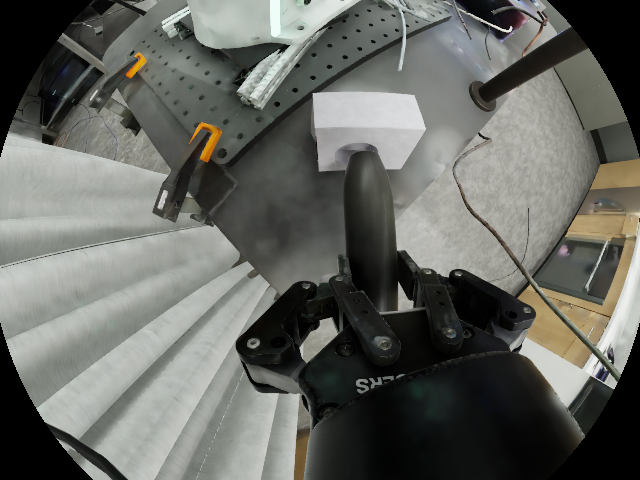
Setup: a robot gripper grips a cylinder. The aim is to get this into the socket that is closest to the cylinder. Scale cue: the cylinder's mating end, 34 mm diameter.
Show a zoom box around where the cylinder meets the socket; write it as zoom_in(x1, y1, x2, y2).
zoom_in(220, 70, 460, 310)
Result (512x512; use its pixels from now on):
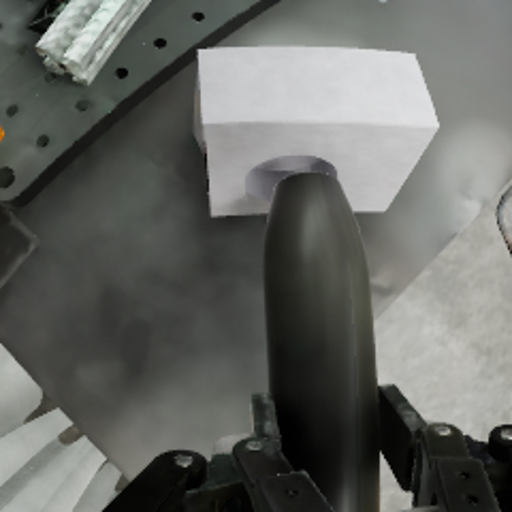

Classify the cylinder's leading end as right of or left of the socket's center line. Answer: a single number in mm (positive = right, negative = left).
6

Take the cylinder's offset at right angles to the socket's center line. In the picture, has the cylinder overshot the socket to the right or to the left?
It has overshot to the right.

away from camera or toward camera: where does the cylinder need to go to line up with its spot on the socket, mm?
away from camera, 4 mm

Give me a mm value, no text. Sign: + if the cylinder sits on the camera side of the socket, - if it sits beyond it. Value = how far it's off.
4

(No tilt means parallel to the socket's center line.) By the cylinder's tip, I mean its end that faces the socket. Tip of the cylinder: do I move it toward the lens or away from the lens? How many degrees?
Away from the lens, 6°
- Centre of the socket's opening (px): (291, 180)
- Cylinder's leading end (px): (306, 183)
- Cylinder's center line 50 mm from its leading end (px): (318, 313)
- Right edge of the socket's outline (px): (338, 175)
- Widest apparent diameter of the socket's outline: 93 px
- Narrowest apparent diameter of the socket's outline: 47 px
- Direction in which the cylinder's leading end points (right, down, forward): [-0.04, -1.00, 0.05]
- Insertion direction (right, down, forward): [-0.05, -0.99, 0.16]
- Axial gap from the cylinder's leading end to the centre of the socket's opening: 4 mm
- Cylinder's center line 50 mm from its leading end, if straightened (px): (323, 310)
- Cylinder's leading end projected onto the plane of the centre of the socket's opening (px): (305, 174)
